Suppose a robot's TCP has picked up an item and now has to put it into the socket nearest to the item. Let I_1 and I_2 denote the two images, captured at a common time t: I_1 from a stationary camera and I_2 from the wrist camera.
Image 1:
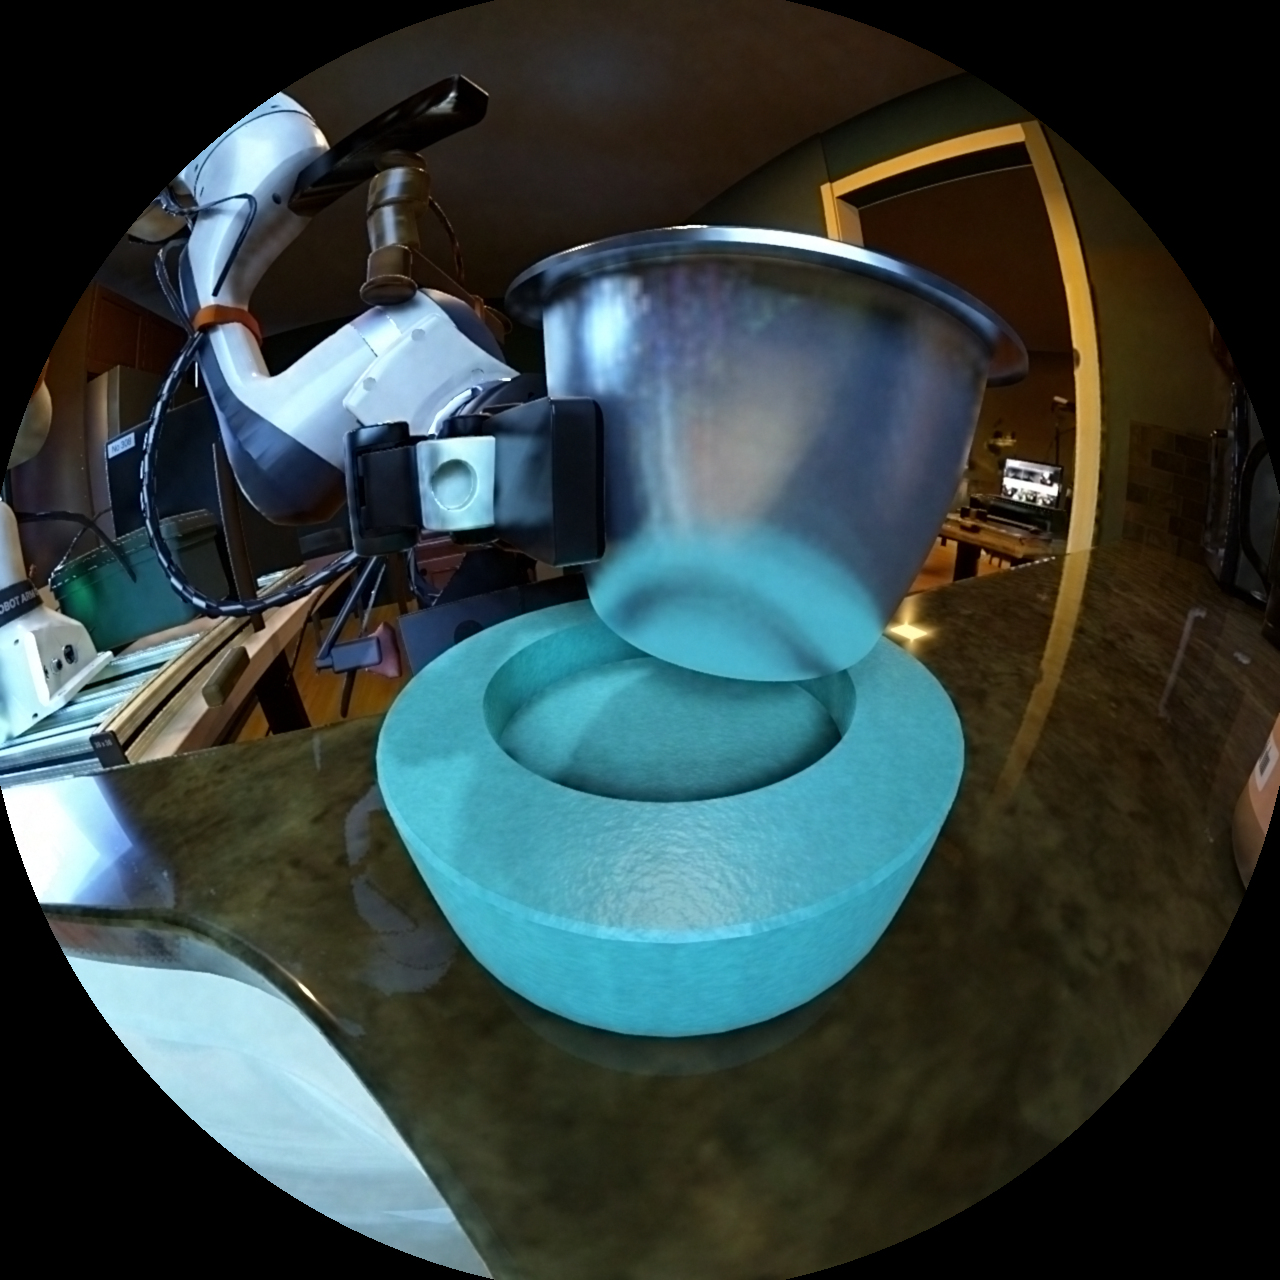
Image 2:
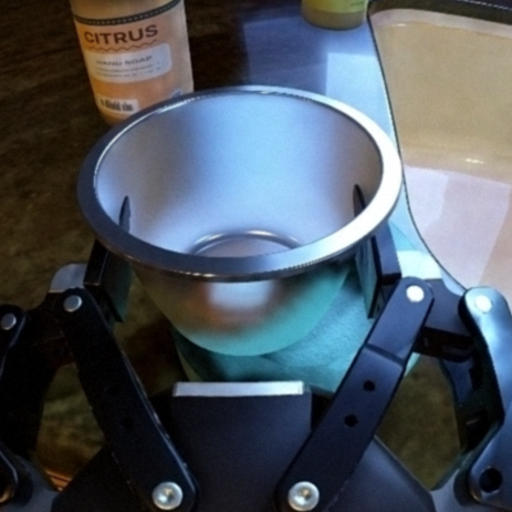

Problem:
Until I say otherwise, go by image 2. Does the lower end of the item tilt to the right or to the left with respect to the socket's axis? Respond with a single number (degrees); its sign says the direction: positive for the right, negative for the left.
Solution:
+2

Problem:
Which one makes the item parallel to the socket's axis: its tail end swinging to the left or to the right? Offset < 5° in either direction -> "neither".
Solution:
neither
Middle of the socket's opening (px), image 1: (668, 673)
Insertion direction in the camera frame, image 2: [0.08, 0.68, 0.73]

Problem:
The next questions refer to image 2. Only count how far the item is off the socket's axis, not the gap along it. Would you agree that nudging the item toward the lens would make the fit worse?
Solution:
Yes
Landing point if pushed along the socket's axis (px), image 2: (246, 297)
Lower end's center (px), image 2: (246, 288)
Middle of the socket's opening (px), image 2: (301, 284)
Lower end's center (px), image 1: (734, 607)

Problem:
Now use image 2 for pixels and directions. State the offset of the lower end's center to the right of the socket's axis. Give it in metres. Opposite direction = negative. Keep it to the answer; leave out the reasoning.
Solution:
-0.0204
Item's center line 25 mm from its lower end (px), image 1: (751, 490)
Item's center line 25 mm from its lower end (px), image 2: (243, 238)
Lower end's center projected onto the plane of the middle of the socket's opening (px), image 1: (733, 636)
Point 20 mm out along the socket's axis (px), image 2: (306, 253)

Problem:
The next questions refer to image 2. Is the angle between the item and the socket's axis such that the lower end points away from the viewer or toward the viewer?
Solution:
Toward

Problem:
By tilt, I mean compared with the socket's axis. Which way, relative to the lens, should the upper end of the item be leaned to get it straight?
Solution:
Toward the lens
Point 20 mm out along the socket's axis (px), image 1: (666, 565)

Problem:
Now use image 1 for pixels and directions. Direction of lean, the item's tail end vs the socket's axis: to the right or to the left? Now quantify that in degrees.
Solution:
7° right
